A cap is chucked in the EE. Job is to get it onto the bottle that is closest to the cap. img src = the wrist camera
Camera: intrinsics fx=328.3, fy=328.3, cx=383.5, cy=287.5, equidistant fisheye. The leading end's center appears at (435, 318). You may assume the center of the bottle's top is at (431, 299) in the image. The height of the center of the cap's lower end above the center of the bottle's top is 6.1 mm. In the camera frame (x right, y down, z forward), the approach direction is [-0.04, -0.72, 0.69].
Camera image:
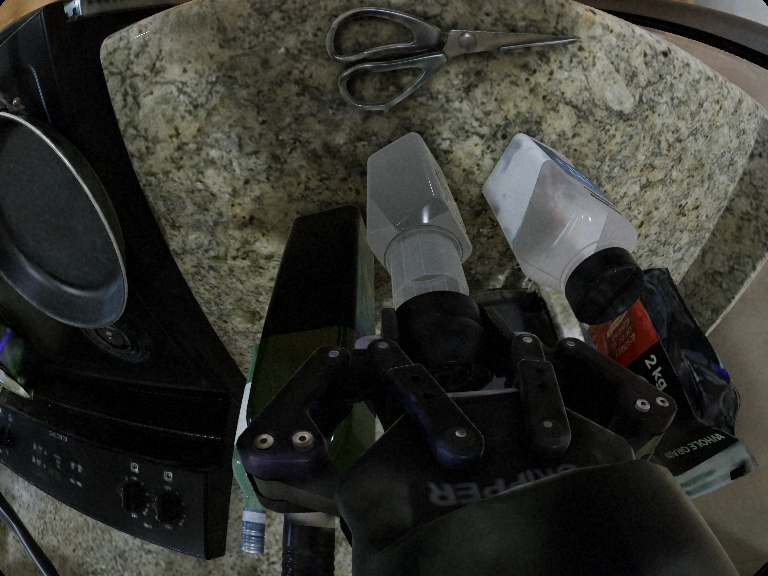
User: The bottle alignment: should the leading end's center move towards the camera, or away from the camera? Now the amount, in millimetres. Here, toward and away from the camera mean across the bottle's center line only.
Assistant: towards, 8 mm

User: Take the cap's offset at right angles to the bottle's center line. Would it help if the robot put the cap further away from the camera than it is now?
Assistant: No

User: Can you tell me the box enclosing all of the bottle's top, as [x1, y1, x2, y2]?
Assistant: [393, 272, 468, 323]

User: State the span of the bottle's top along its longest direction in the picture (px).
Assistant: 76 px

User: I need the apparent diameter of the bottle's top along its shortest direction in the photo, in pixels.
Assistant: 50 px

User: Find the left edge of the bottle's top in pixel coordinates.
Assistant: (393, 306)

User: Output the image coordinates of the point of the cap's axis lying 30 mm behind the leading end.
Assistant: (443, 367)

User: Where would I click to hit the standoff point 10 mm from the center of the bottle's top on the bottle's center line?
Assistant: (433, 314)

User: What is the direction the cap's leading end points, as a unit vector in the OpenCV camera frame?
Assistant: [-0.04, -0.76, 0.65]

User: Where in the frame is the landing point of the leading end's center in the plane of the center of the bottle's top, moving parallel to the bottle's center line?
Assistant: (433, 309)

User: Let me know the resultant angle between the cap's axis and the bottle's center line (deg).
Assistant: 3°
